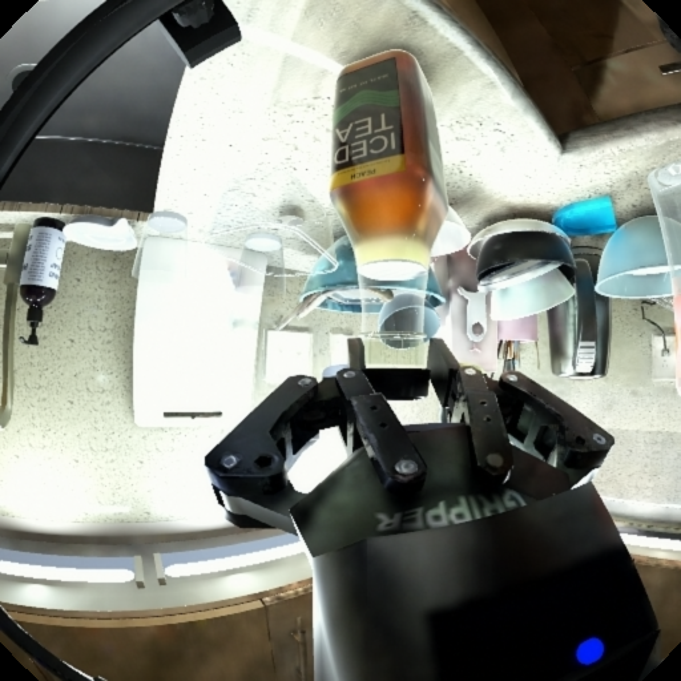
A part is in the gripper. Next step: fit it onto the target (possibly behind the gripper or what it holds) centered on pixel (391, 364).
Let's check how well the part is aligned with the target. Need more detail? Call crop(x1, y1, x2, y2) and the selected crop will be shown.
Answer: crop(310, 290, 450, 430)
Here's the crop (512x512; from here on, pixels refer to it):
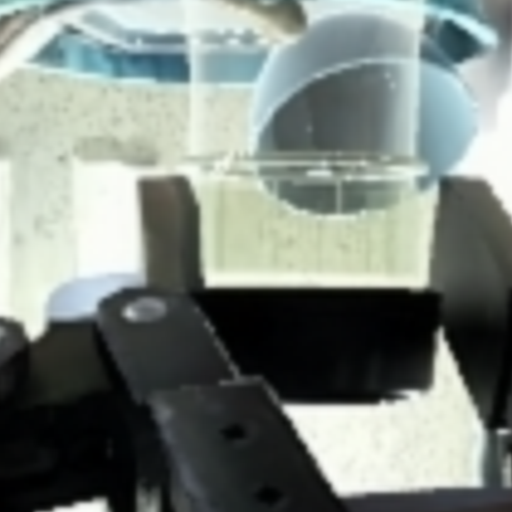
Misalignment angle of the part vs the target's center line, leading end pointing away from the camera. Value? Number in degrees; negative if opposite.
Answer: 3.8
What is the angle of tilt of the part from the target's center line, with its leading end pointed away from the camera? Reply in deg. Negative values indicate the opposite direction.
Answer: 3.8
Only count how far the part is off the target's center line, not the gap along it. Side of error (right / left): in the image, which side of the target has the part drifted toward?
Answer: Right
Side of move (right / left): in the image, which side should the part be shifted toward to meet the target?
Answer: Left
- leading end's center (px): [309, 290]
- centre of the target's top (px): [298, 272]
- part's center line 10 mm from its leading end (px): [308, 357]
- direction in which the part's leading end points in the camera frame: [0.03, -0.99, 0.12]
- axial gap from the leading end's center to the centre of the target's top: 2.6 mm
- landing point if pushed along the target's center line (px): [310, 273]
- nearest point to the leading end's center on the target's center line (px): [298, 290]
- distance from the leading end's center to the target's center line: 1.7 mm
